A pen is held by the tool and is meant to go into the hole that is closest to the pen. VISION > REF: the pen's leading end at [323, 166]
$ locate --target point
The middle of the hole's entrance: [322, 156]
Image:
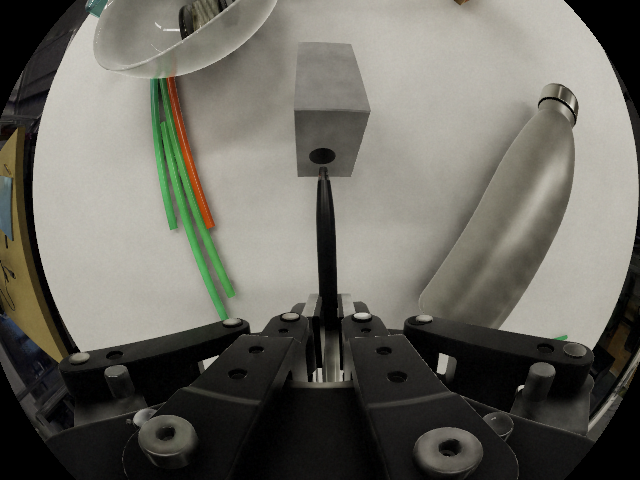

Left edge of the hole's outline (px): [308, 157]
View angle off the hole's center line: 52°
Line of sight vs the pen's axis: 76°
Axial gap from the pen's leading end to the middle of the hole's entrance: 0.32 cm
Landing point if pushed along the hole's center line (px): [323, 161]
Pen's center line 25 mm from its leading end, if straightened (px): [325, 215]
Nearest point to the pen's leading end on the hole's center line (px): [322, 161]
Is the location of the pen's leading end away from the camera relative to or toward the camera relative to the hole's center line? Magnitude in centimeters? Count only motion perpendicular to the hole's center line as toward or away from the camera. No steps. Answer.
0.40 cm away
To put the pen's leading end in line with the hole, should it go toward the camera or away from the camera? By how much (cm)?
0.40 cm toward
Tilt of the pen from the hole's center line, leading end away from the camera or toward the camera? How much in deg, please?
21° toward
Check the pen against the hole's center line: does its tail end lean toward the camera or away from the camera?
Away
